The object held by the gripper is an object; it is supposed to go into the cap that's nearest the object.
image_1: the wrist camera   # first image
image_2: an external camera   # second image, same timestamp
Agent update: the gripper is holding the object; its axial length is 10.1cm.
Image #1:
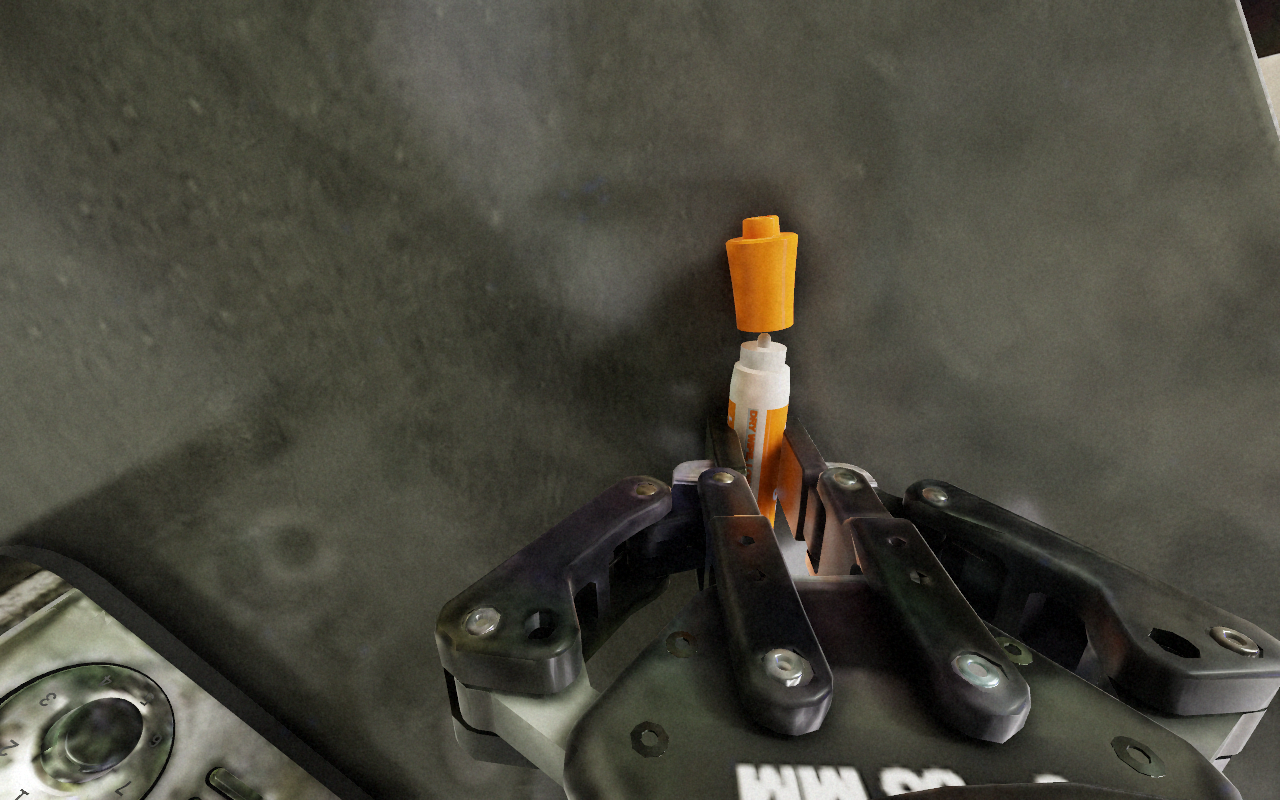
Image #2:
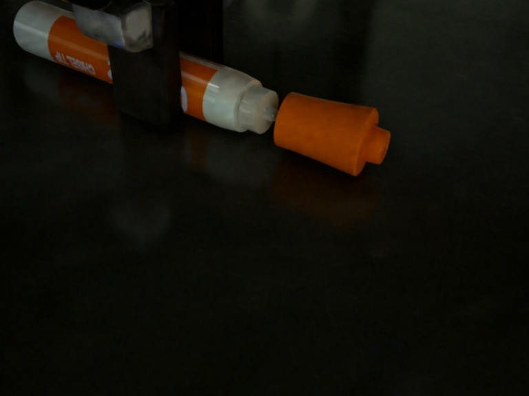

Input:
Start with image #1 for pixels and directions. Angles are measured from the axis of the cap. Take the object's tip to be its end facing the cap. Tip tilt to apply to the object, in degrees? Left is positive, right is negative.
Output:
+8°
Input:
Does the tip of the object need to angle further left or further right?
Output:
Further left
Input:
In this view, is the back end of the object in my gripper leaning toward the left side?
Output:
Yes
